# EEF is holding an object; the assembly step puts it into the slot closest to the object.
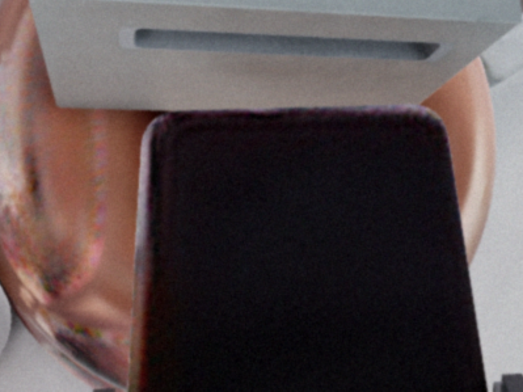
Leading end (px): (293, 113)
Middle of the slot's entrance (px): (290, 45)
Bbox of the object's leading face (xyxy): [158, 100, 426, 125]
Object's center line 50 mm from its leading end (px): (302, 300)
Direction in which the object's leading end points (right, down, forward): [-0.05, -0.87, 0.48]
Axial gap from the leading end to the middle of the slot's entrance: 19.6 mm
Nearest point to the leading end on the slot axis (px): (292, 115)
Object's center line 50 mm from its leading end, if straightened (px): (299, 310)
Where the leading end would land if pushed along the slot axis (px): (291, 42)
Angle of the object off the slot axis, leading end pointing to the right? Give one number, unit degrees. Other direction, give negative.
-1
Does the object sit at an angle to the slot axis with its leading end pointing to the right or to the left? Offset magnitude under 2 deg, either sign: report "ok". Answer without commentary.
ok
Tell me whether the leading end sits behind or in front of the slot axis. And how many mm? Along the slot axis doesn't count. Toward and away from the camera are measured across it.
In front, 2.6 mm
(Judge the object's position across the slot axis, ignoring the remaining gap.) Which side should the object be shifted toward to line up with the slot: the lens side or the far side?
the far side
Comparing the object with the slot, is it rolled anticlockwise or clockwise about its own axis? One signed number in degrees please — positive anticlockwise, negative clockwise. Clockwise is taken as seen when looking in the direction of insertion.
11
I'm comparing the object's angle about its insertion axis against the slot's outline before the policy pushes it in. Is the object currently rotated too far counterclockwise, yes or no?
Yes.
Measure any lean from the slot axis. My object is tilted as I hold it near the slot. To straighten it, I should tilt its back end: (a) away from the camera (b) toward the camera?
a
